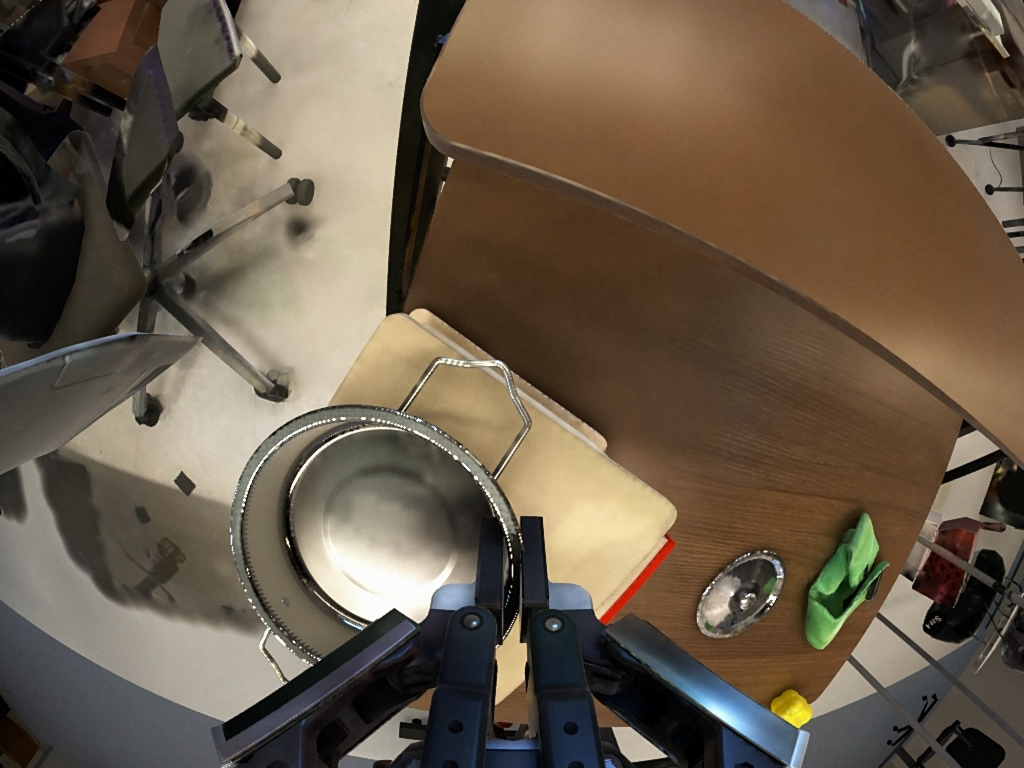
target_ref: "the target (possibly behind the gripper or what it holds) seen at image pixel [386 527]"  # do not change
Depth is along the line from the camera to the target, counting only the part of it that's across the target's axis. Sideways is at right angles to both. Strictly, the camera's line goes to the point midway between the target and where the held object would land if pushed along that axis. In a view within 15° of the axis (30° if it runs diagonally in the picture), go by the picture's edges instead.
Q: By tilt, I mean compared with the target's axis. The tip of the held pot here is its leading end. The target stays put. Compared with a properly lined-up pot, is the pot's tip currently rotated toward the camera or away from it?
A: The tip is rotated 9° away from the camera.

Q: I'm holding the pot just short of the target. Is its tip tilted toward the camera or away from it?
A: Away from the camera.

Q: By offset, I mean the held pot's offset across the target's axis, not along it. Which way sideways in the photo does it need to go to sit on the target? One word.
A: left

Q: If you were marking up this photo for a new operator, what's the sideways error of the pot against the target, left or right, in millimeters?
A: Right, 1.5 mm

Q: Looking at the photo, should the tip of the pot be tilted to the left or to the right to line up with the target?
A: To the left.

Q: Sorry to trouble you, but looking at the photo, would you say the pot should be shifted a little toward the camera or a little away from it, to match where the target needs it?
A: away
